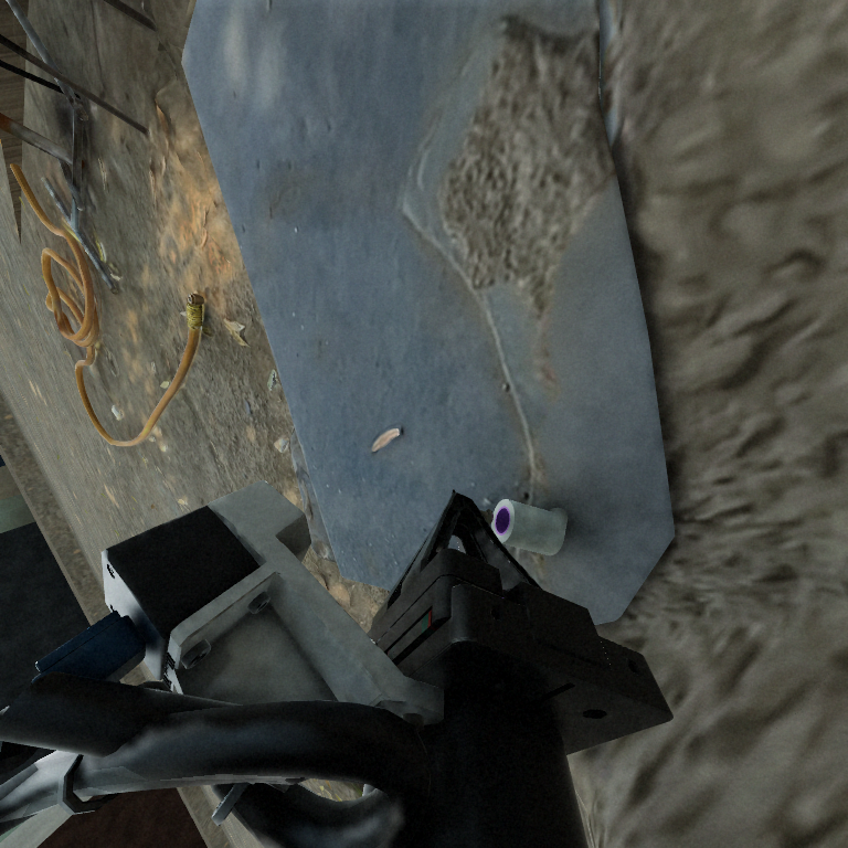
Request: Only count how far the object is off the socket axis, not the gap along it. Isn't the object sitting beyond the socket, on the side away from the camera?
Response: No
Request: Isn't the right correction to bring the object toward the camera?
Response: No
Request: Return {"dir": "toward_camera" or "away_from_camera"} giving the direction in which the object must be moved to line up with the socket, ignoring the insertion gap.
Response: {"dir": "away_from_camera"}
